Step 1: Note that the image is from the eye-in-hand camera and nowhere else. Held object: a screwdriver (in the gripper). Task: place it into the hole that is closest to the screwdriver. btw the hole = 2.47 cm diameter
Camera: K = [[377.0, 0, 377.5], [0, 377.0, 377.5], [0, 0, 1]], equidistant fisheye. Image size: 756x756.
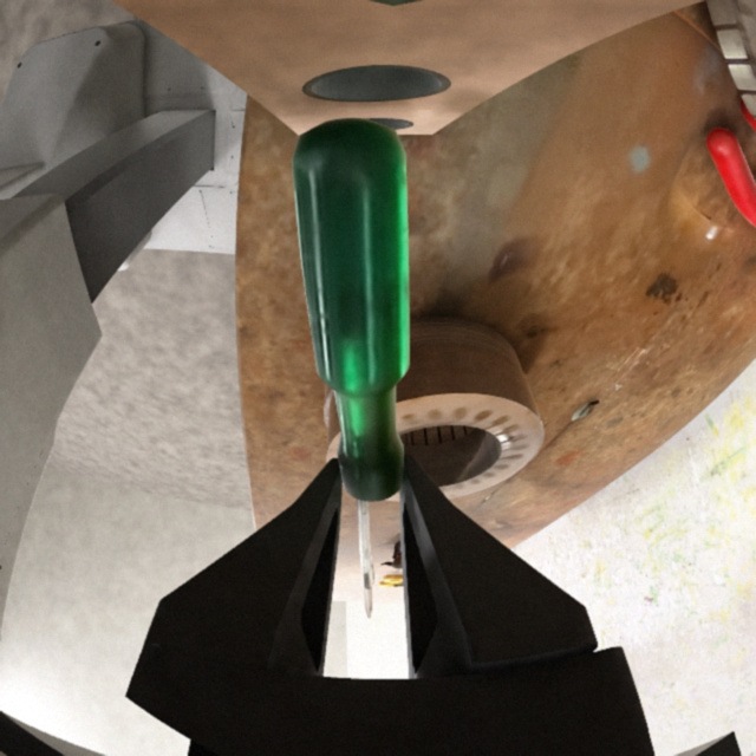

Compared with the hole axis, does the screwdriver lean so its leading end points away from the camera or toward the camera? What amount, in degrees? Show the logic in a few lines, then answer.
If it were straight, the screwdriver would be seen about 80° from end-on
It's seen about 81° from end-on
Its back end leans 81 - 80 = 1° away from the camera, so its leading end points toward the camera
Final answer: Toward, 1°
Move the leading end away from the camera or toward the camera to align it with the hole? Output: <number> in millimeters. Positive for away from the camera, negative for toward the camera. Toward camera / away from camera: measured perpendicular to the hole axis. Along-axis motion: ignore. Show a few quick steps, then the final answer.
Leading end at (346, 120), hole at (376, 86)
Gap along the axis ≈ 5.9 mm
Pushed straight in, it lands at (345, 94)
Its miss has a component of 6.0 px away from the camera
Scale that way ≈ 1.18 px/mm
Offset = 6.0 / 1.18 = 5.1 mm
Final answer: -5.1
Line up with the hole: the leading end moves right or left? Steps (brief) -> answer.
Leading end at (346, 120), hole at (376, 86)
Gap along the axis ≈ 5.9 mm
Pushed straight in, it lands at (345, 94)
Its miss has a component of 31.8 px left
Scale that way ≈ 5.07 px/mm
Offset = 31.8 / 5.07 = 6.3 mm
Final answer: Right
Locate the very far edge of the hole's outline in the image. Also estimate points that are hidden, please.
(375, 100)
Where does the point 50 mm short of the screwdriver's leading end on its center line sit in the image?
(360, 338)
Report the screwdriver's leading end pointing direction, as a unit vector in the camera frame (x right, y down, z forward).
[-0.04, -0.87, -0.50]
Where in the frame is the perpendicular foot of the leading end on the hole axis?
(377, 113)
